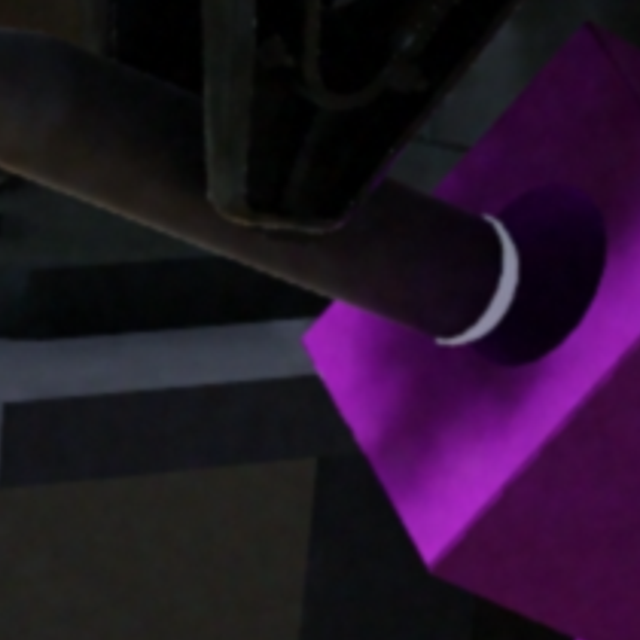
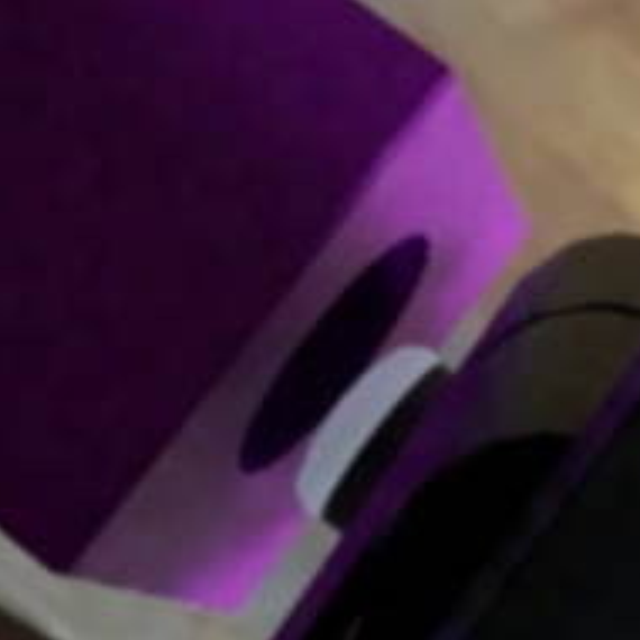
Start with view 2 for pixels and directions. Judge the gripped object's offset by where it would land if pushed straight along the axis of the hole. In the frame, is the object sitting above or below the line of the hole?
Below
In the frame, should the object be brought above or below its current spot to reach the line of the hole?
Above
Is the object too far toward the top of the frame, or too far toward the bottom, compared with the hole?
Too far toward the bottom
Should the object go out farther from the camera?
No
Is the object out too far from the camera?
Yes
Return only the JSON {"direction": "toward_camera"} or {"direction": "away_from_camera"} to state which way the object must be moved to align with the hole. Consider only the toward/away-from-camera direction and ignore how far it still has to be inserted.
{"direction": "toward_camera"}
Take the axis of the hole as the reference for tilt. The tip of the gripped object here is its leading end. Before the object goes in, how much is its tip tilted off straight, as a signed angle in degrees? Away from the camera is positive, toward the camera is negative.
-4°
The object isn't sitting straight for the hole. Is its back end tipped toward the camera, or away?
Away
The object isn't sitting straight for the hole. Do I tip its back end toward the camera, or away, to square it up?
Toward
